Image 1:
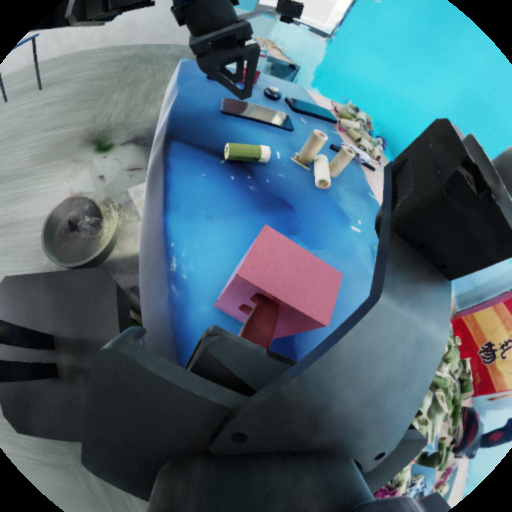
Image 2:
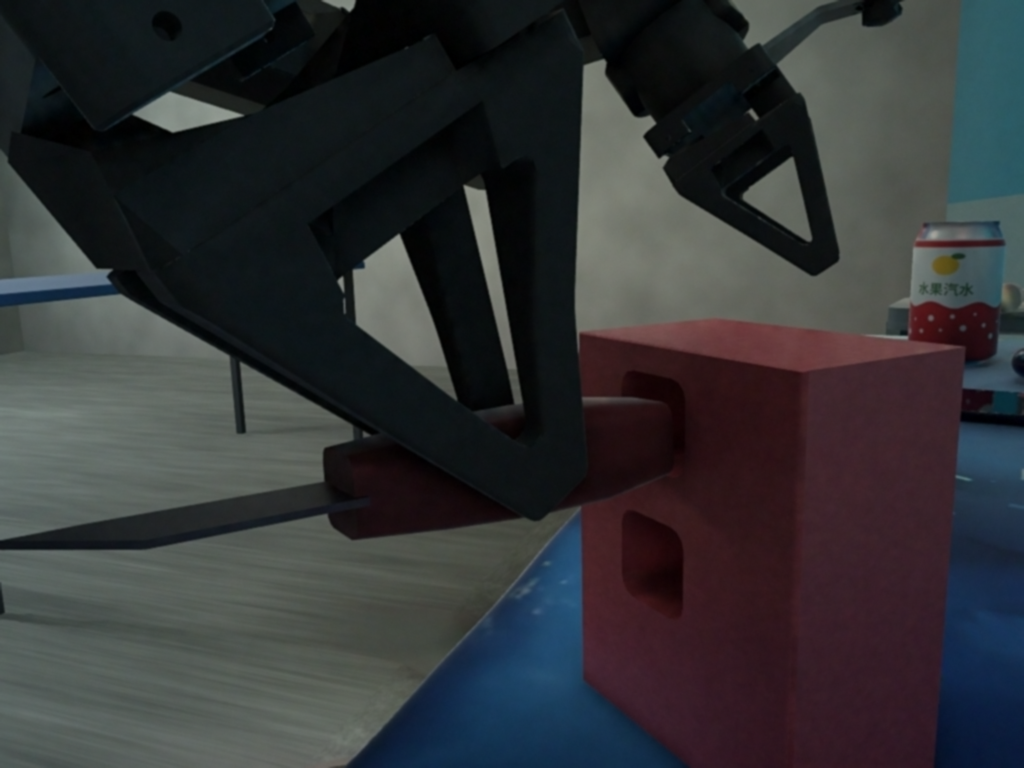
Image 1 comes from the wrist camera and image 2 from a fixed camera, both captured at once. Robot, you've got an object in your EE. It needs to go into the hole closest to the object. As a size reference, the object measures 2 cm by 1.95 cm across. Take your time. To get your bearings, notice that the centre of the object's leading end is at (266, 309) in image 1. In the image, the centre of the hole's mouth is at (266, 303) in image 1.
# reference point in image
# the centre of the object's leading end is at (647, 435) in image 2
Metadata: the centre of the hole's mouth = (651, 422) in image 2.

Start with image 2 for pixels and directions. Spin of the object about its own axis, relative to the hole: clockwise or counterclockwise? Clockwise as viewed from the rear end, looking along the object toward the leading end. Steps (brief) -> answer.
Across its leading end, its midline runs from (646, 398) to (648, 471)
Matched to the hole, that would run from (647, 399) to (646, 471)
So it's rolled about 4° counterclockwise
Final answer: Counterclockwise
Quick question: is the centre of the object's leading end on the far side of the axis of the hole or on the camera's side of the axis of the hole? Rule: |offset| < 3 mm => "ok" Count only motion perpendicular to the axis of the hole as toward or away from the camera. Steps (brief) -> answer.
Image 2: leading end at (647, 435), hole at (651, 422)
Image 1: leading end at (266, 309), hole at (266, 303)
Let g be the gap along the axis, d the offset away from image 2's camera, and s the offset downward in image 2
s ≈ 2.6 mm
In image 2 it looks 1.4 mm out along the axis: 0.79 g + 0.61 d - 0.01 s = 1.4
In image 1 it looks 1.8 mm across the axis (right is positive): -1.0 d + 0.07 s = 1.8
Solving: g = 3.1 mm, d = -1.6 mm
Final answer: ok
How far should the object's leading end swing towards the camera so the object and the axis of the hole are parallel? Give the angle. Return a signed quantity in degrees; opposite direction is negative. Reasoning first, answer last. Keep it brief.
Leading end at (647, 435)
50 mm back along its center line: (438, 474)
If it were straight, that would be at (433, 474)
The difference has a component of 5.0 px towards the camera
At about 2.06 px/mm, that's 5.0 / 2.06 = 2.4 mm
Its rear end leans asin(2.4 / 50) = 3° that way, so its leading end points away from the camera
Final answer: 3
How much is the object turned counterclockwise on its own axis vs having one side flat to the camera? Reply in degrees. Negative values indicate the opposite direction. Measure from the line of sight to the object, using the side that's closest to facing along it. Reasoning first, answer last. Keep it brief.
Across its leading end, its midline runs from (646, 398) to (648, 471)
Square to the camera, that would run from (640, 399) to (654, 472)
So it's rolled about 15° clockwise
Final answer: -15
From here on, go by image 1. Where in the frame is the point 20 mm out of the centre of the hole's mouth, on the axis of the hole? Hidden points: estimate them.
(254, 329)
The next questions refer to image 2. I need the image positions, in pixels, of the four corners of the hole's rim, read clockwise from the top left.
(621, 367), (685, 381), (684, 482), (621, 458)
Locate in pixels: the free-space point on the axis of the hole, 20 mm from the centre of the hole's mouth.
(574, 435)
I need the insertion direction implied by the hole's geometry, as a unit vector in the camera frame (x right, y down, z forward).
[0.87, -0.11, 0.47]
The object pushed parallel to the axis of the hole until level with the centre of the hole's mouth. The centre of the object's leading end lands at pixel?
(658, 433)
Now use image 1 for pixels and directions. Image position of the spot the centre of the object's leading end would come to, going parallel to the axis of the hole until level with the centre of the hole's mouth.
(268, 305)
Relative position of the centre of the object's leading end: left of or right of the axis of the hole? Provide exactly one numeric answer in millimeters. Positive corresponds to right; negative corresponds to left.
1.8
